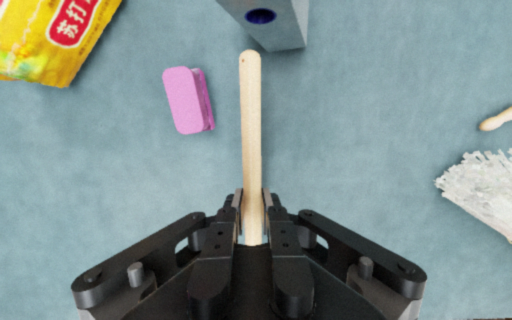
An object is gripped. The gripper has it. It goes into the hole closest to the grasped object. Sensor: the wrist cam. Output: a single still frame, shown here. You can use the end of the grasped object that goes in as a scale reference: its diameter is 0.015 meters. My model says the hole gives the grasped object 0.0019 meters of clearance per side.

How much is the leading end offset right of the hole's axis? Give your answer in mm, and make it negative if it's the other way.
-8

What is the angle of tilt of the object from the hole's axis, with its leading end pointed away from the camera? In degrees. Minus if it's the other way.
0

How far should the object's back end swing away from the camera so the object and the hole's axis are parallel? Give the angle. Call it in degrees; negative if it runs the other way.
0

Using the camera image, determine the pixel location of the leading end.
(249, 50)

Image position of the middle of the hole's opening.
(260, 16)

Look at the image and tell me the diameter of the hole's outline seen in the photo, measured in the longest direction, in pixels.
28 px

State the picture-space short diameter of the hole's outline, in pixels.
14 px

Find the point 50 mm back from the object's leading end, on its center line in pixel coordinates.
(251, 124)

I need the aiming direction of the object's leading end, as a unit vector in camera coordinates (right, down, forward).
[-0.01, -0.96, -0.27]

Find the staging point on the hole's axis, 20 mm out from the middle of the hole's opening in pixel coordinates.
(260, 50)

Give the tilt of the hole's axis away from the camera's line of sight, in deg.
67 degrees

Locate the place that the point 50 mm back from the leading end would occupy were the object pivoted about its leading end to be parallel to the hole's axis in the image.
(251, 124)

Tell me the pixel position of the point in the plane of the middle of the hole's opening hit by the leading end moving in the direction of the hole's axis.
(248, 15)

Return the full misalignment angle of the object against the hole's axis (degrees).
0 degrees
